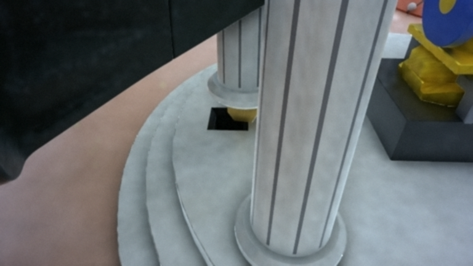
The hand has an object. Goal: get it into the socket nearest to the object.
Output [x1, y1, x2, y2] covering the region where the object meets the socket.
[170, 10, 300, 140]
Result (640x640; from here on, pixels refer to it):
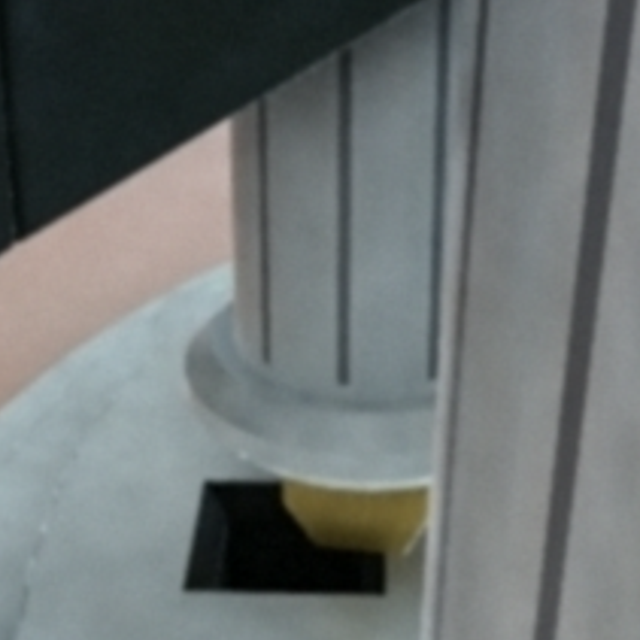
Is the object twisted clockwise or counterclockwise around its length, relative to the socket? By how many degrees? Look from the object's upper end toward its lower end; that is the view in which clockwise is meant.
8.5° clockwise
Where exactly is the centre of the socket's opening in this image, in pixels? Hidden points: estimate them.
(289, 534)
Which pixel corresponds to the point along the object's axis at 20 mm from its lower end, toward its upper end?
(370, 293)
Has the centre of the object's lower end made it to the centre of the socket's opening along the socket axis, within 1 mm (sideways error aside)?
Yes
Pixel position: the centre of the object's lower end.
(367, 526)
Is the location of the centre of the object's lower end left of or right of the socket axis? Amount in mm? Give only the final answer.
6.1 mm right
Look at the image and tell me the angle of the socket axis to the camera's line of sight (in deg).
54.6
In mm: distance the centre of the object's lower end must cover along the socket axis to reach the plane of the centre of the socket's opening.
0.5 mm
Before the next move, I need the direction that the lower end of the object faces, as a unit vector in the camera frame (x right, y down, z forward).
[0.01, 0.79, 0.61]
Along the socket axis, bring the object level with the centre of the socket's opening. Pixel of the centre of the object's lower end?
(367, 532)
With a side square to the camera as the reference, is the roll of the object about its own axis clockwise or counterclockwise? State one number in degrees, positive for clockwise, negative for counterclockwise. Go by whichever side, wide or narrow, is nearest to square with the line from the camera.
9.3
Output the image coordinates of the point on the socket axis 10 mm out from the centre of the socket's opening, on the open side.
(286, 425)
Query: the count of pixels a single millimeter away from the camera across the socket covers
7.3
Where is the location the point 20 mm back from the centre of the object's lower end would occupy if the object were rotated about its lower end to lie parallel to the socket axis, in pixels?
(370, 294)
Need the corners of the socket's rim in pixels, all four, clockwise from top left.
(209, 482), (382, 485), (379, 591), (188, 587)
